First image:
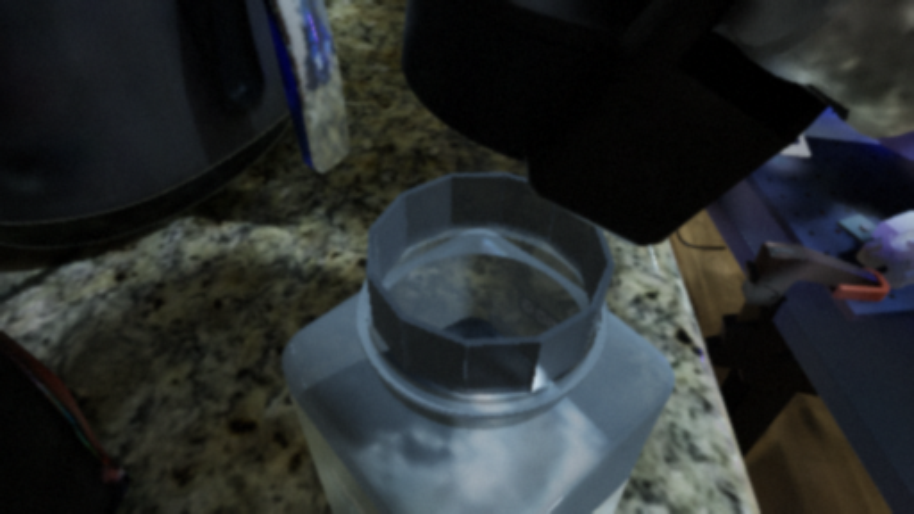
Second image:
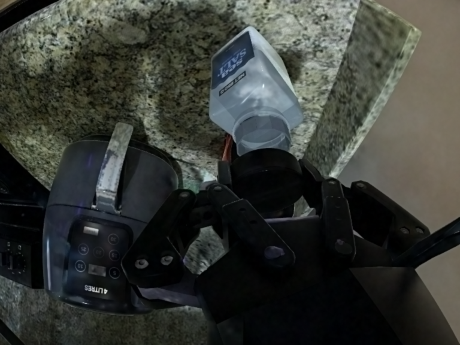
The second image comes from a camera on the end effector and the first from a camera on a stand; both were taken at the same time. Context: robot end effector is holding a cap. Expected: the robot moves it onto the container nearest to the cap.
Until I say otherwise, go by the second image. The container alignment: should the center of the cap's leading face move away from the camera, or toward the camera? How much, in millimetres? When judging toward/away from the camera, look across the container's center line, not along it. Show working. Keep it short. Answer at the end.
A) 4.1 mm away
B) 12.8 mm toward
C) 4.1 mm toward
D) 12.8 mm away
The second image: leading end at (264, 173), container at (264, 147)
The first image: leading end at (570, 76), container at (488, 246)
Let g be the gap along the axis, d the offset away from the second image's camera, and s the offset to the right in the second image
s ≈ -3.0 mm
In the second image it looks 19.0 mm out along the axis: 0.79 g + 0.61 d + 0.01 s = 19.0
In the first image it looks 11.4 mm across the axis (right is positive): -0.96 d + 0.28 s = 11.4
Solving: g = 33.9 mm, d = -12.8 mm
Answer: D
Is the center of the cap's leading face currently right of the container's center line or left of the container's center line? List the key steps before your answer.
Leading end at (264, 173), container at (264, 147)
Gap along the axis ≈ 34.1 mm
Pushed straight on, it lands at (259, 139)
Its miss has a component of 3.5 px left
Scale that way ≈ 1.16 px/mm
Offset = 3.5 / 1.16 = 3.0 mm
Answer: left
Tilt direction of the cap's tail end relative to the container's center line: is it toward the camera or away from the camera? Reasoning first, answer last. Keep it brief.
Leading end at (264, 173)
10 mm back along its center line: (266, 184)
If it were straight, that would be at (265, 185)
The difference has a component of 0.7 px toward the camera
At about 0.66 px/mm, that's 0.7 / 0.66 = 1.1 mm
Its tail end leans asin(1.1 / 10) = 6° that way, so its leading end points away from the camera
Answer: toward
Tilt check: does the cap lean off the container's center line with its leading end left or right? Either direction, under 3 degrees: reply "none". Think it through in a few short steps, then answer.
Leading end at (264, 173)
10 mm back along its center line: (266, 184)
If it were straight, that would be at (265, 185)
The difference has a component of 0.4 px right
At about 1.38 px/mm, that's 0.4 / 1.38 = 0.3 mm
Its tail end leans asin(0.3 / 10) = 2° that way, so its leading end points left
Answer: none
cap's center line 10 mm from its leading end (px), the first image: (586, 16)
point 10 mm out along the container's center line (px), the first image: (490, 208)
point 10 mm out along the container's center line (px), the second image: (265, 156)
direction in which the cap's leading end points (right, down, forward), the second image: [-0.04, -0.78, 0.62]
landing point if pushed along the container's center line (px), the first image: (544, 228)
